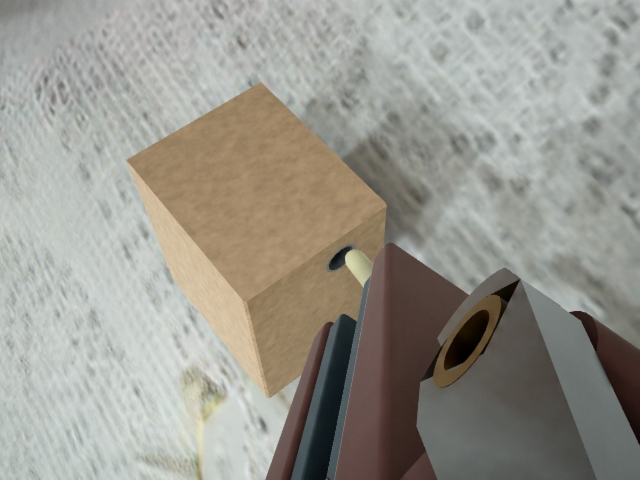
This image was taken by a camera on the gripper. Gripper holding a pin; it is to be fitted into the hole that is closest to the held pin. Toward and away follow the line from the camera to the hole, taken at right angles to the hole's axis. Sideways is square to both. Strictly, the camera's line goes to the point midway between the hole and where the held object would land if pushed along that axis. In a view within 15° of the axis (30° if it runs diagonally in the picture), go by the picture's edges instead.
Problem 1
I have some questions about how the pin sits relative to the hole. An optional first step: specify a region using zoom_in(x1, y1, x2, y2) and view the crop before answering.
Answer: zoom_in(280, 200, 380, 300)
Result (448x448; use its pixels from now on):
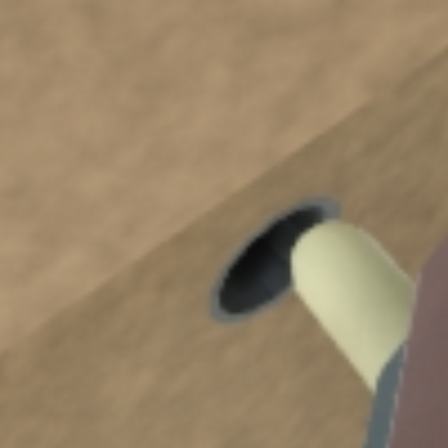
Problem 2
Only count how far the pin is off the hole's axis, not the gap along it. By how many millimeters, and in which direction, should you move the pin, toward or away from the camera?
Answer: 7.1 mm away from the camera
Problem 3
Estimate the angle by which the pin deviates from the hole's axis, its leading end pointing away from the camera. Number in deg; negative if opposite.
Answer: 8
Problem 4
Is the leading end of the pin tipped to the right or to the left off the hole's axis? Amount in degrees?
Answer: 3° right
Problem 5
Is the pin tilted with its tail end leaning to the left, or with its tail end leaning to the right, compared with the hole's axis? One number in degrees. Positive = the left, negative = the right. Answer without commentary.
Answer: 3
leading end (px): (316, 244)
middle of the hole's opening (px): (275, 260)
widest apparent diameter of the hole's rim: 146 px
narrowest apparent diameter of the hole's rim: 57 px
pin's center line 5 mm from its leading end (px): (391, 332)
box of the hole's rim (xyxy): [219, 206, 330, 314]
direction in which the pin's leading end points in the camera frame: [-0.53, -0.64, 0.55]
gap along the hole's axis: 3.8 mm
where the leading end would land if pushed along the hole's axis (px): (254, 178)
